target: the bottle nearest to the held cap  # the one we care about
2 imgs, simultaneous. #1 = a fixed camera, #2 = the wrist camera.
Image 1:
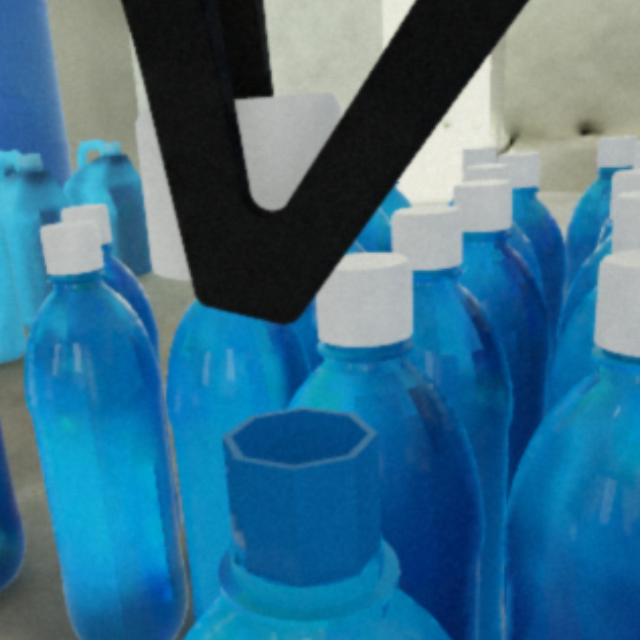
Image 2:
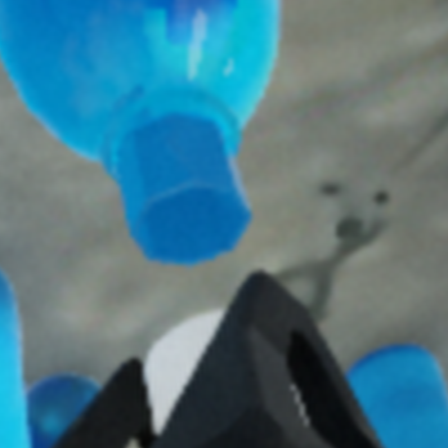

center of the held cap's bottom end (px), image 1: [248, 260]
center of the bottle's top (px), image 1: [298, 435]
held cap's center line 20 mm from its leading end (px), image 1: [238, 129]
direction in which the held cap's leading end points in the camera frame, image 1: [0.08, 0.94, 0.33]
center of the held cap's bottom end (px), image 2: [223, 360]
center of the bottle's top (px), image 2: [191, 225]
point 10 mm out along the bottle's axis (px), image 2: [200, 261]
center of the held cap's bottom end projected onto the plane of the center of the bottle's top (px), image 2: [196, 251]
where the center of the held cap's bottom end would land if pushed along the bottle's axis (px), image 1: [261, 424]
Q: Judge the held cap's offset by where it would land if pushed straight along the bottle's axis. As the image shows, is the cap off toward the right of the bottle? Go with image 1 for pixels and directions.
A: No
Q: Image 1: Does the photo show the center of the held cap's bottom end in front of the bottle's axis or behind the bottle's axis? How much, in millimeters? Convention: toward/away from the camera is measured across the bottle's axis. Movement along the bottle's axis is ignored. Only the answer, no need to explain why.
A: behind, 5.7 mm
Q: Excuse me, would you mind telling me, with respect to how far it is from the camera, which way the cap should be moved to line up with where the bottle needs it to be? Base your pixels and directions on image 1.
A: Nearer the camera
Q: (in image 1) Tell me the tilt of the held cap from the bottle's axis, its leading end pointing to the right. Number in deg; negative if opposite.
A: -1
